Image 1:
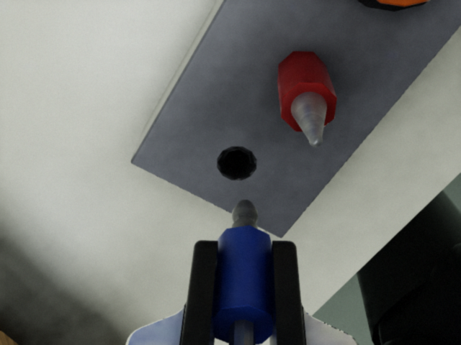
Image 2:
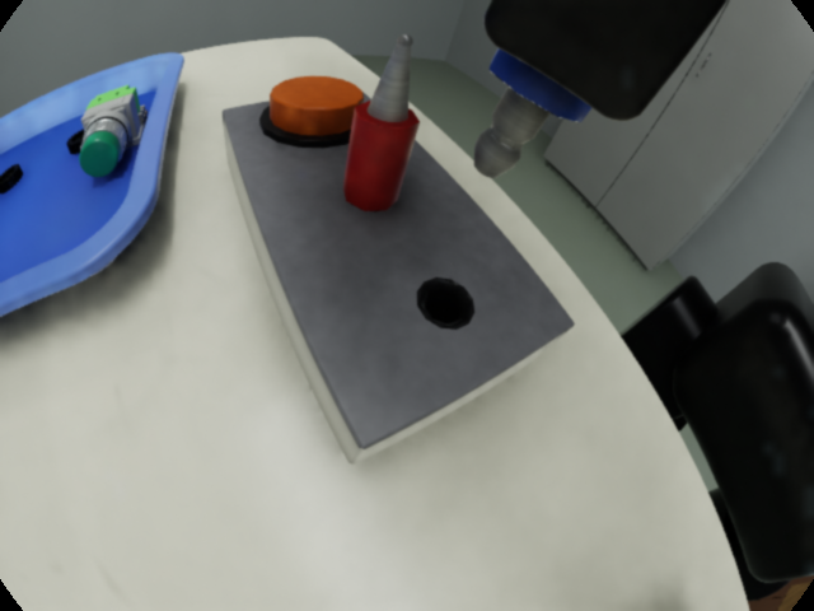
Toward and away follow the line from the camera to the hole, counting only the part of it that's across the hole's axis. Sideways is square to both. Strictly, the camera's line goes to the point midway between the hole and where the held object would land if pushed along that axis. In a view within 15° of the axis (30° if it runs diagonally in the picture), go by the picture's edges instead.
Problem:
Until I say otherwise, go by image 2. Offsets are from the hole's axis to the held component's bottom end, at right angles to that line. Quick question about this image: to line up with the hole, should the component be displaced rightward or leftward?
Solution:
It should be displaced rightward.
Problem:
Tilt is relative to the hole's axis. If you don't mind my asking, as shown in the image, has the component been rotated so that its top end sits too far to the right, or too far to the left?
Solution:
Its top end sits 6° too far to the right.
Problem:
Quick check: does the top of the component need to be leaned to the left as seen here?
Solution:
Yes.
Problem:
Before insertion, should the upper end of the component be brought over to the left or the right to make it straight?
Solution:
left
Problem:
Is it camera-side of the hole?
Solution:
No.
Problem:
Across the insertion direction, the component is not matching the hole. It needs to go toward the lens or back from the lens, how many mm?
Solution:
Toward the lens, 3.8 mm.
